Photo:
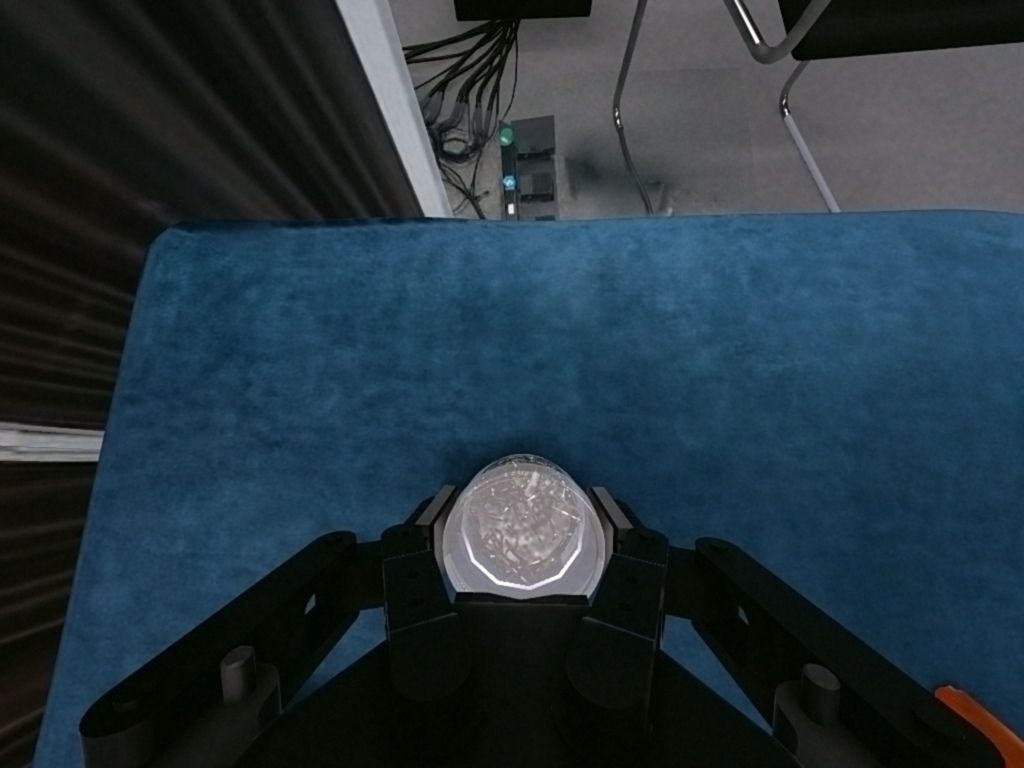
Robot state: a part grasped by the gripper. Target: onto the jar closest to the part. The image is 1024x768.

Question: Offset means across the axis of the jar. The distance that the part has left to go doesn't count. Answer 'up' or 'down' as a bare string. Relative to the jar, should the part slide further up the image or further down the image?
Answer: up
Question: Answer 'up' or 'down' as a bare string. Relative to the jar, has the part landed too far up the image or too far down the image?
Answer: down
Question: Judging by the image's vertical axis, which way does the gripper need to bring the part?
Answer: Up
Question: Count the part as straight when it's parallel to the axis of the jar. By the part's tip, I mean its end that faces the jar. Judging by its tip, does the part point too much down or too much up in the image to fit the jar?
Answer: up
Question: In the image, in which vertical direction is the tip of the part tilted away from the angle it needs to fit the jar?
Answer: Up
